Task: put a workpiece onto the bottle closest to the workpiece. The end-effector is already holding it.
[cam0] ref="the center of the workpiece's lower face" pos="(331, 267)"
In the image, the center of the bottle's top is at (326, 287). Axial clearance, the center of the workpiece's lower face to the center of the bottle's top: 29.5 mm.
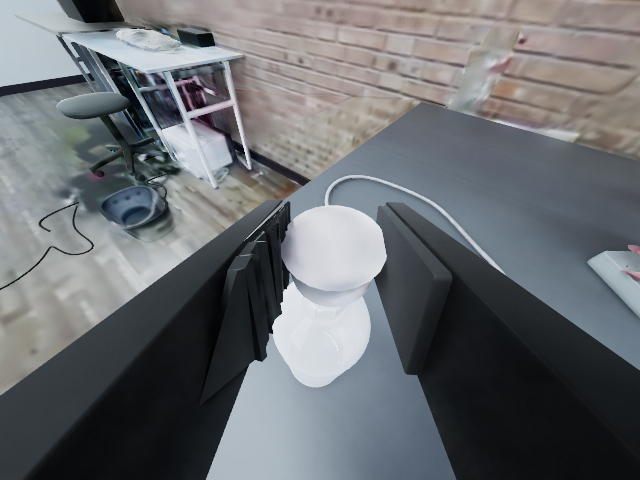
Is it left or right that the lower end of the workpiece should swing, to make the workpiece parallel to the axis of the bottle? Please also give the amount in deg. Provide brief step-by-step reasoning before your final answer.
Lower end at (331, 267)
10 mm back along its center line: (332, 252)
If it were straight, that would be at (334, 252)
The difference has a component of 1.7 px left
At about 2.85 px/mm, that's 1.7 / 2.85 = 0.6 mm
Its tail end leans asin(0.6 / 10) = 3° that way, so its lower end points right
So: Left, 3 degrees
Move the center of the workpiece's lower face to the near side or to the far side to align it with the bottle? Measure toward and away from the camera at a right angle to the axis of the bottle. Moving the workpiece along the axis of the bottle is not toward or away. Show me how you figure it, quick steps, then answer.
Lower end at (331, 267), bottle at (326, 287)
Gap along the axis ≈ 29.5 mm
Pushed straight on, it lands at (326, 297)
Its miss has a component of 9.9 px to the near side
Scale that way ≈ 1.83 px/mm
Offset = 9.9 / 1.83 = 5.4 mm
So: Far side
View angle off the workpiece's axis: 30 degrees
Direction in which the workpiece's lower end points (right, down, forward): [0.02, 0.62, 0.79]
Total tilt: 3 degrees
